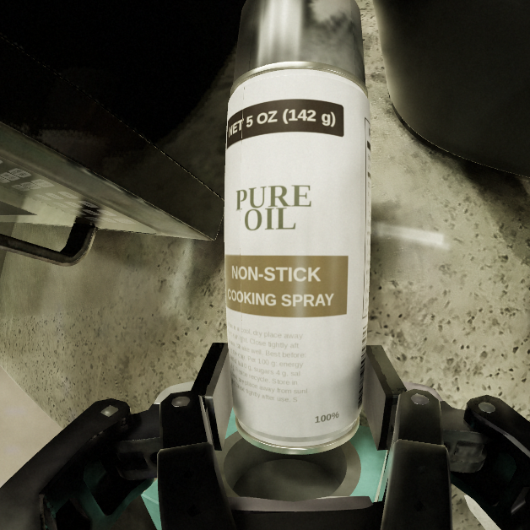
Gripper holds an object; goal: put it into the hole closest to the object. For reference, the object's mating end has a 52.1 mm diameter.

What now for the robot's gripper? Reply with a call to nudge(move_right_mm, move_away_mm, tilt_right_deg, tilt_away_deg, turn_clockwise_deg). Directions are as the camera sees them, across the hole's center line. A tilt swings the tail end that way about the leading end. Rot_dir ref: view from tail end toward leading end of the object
nudge(-5.9, -4.1, -1, -6, 0)
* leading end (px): (297, 419)
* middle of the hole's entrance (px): (284, 462)
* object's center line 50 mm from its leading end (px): (297, 298)
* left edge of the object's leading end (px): (236, 419)
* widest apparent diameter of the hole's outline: 124 px
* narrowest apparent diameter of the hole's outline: 83 px
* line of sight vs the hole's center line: 47°
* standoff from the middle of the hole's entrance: 20.8 mm
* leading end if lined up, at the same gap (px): (283, 425)
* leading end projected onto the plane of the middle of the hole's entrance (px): (298, 455)
